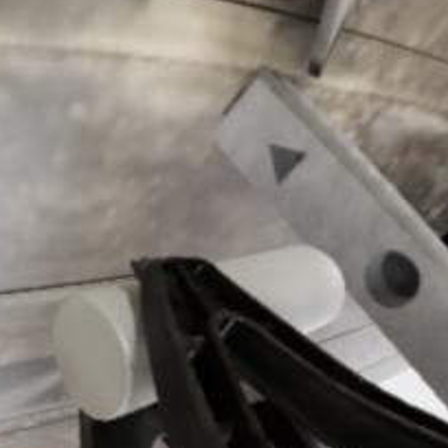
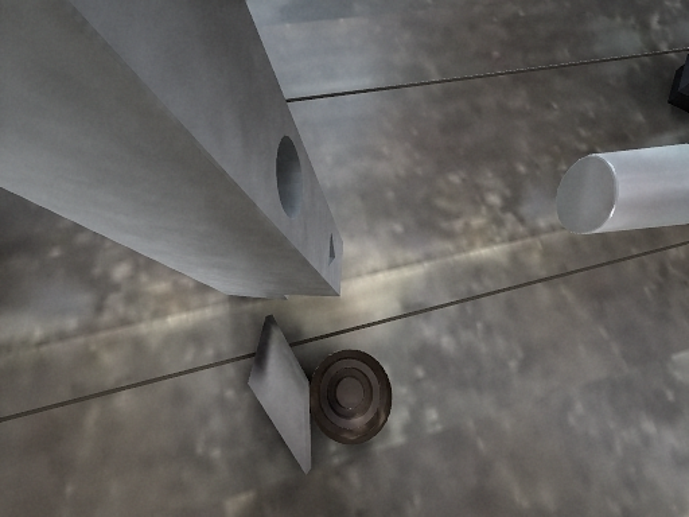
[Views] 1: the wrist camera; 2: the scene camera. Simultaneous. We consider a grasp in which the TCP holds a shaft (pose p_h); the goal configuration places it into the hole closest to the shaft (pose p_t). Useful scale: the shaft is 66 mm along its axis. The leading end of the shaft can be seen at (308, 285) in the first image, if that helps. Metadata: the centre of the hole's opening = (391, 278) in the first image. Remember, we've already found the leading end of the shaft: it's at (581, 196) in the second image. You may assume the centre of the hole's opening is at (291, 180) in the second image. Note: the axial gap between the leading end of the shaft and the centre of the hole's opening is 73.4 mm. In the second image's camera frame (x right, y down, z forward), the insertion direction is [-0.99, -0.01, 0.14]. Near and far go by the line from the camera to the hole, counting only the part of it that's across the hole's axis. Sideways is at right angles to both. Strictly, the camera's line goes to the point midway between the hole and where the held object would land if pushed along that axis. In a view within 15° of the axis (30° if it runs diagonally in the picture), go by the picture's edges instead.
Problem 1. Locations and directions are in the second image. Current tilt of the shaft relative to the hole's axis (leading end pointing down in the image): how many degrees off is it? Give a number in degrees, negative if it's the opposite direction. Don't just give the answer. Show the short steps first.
Leading end at (581, 196)
20 mm back along its center line: (667, 189)
If it were straight, that would be at (672, 195)
The difference has a component of 6.0 px up in the image
At about 4.33 px/mm, that's 6.0 / 4.33 = 1.4 mm
Its rear end leans asin(1.4 / 20) = 4° that way, so its leading end points down in the image
Final answer: 4
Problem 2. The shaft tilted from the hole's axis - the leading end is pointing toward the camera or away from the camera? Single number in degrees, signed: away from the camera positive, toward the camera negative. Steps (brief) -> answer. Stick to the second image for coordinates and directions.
Leading end at (581, 196)
20 mm back along its center line: (667, 189)
If it were straight, that would be at (672, 195)
The difference has a component of 6.6 px away from the camera
At about 3.86 px/mm, that's 6.6 / 3.86 = 1.7 mm
Its rear end leans asin(1.7 / 20) = 5° that way, so its leading end points toward the camera
Final answer: -5
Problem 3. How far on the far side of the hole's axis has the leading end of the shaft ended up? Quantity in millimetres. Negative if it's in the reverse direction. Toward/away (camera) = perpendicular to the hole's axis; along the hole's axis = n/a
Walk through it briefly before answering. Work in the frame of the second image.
The second image: leading end at (581, 196), hole at (291, 180)
The first image: leading end at (308, 285), hole at (391, 278)
Let g be the gap along the axis, d the offset away from the second image's camera, and s the offset downward in the second image
s ≈ 5.6 mm
In the second image it looks 71.1 mm out along the axis: 0.95 g + 0.31 d - 0.01 s = 71.1
In the first image it looks -7.2 mm across the axis (down is positive): -0.69 d - 0.72 s = -7.2
Solving: g = 73.4 mm, d = 4.6 mm
Final answer: 4.6
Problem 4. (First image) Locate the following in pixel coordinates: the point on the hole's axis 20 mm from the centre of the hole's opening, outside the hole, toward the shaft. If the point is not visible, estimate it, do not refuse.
(376, 285)
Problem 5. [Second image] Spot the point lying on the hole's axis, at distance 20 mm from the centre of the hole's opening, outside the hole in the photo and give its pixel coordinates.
(366, 178)
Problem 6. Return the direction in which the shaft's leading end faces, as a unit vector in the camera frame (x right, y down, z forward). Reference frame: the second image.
[-0.99, 0.07, 0.07]
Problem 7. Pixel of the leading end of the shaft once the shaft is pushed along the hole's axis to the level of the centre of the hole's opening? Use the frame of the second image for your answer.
(297, 200)
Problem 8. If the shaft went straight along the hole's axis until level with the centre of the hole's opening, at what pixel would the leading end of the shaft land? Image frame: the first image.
(384, 260)
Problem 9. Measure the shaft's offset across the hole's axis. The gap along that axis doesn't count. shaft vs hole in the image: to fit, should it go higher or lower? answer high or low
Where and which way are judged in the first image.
low
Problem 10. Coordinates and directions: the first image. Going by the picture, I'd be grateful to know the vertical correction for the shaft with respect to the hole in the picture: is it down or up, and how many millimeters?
Down, 7.2 mm
